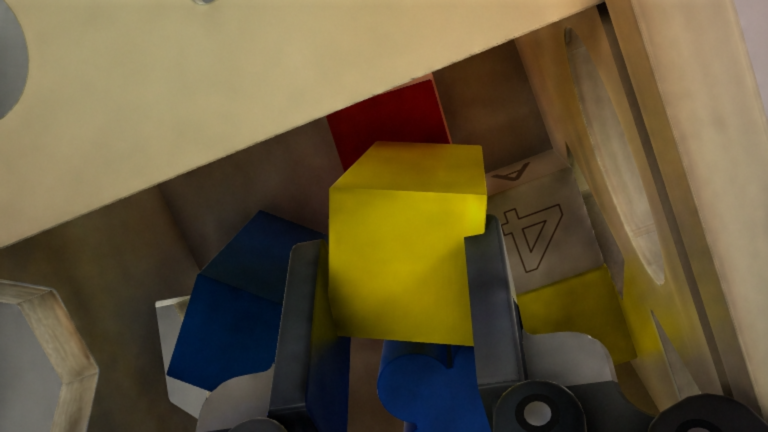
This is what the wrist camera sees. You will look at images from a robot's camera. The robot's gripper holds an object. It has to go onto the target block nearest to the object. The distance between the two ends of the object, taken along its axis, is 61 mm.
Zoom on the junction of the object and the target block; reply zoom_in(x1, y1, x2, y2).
zoom_in(230, 2, 660, 432)
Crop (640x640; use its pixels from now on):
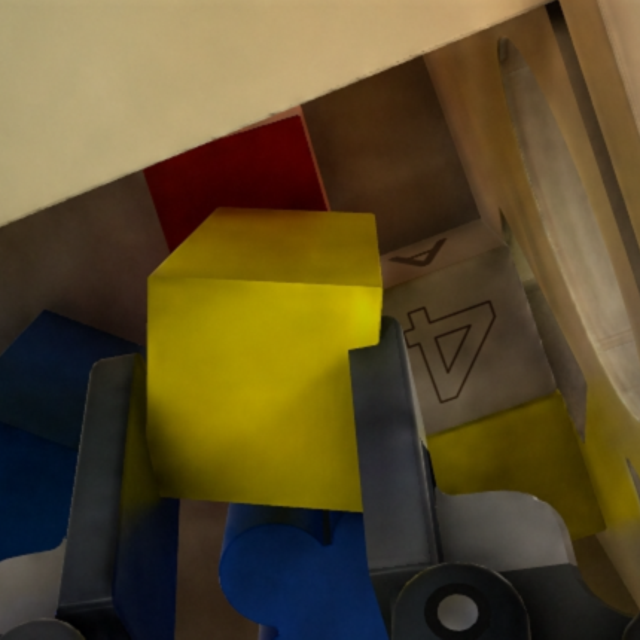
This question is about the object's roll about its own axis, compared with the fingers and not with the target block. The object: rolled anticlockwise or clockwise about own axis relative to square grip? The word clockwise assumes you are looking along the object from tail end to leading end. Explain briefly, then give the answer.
Across its leading end, its midline runs from (215, 288) to (369, 297)
Square in the fingers, that would run from (216, 306) to (368, 279)
So it's rolled about 14° clockwise
So: clockwise
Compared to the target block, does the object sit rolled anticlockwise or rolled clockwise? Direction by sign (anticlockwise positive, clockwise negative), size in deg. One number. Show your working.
Across its leading end, its midline runs from (215, 288) to (369, 297)
Matched to the target block, that would run from (218, 313) to (366, 272)
So it's rolled about 19° clockwise
So: -19
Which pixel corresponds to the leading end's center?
(291, 293)
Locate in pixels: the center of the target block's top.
(267, 295)
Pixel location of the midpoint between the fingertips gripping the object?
(257, 385)
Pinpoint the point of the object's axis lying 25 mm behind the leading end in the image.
(280, 331)
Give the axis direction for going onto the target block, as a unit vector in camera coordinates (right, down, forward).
[0.07, -0.26, 0.96]
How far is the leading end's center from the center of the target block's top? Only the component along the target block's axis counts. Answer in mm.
Hard to tell from nearly end-on: probably 0 to 14 mm. A side view would settle it.
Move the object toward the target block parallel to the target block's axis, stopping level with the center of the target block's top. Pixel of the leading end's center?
(291, 292)
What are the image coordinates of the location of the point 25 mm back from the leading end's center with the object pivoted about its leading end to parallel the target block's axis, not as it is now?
(289, 331)
